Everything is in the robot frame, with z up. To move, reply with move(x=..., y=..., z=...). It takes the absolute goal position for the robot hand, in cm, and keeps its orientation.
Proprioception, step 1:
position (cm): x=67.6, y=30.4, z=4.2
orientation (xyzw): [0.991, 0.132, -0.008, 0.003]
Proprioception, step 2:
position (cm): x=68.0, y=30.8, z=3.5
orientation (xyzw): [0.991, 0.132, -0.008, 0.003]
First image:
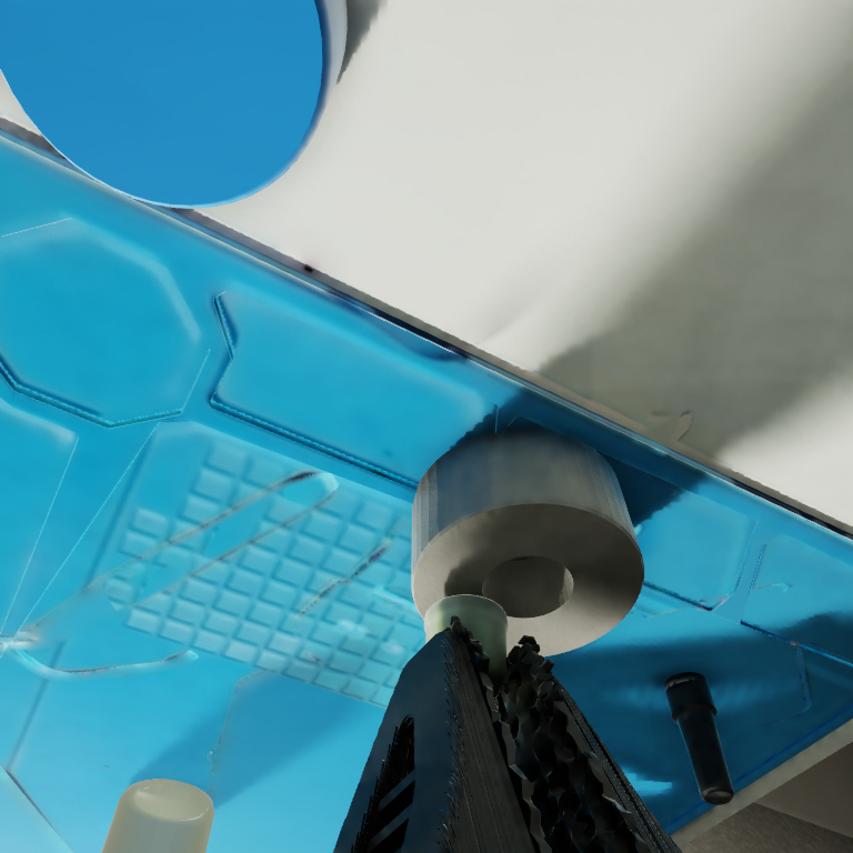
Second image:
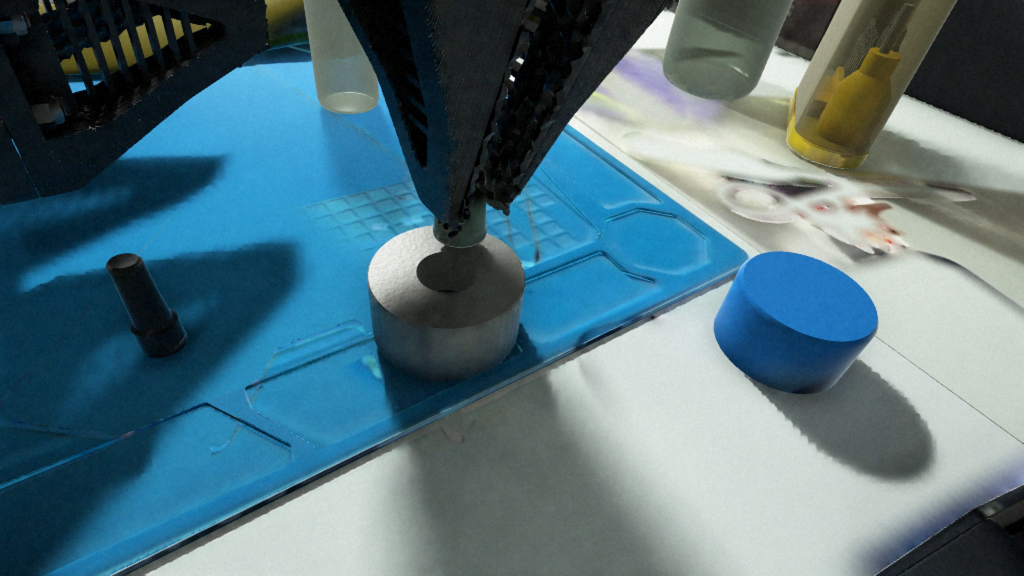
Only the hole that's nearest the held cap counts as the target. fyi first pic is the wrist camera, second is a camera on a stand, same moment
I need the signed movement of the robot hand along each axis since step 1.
x=0.4, y=0.4, z=-0.7

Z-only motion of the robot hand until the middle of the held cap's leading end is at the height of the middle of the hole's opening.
move(x=68.0, y=30.8, z=3.0)

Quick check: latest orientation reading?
[0.991, 0.132, -0.008, 0.003]
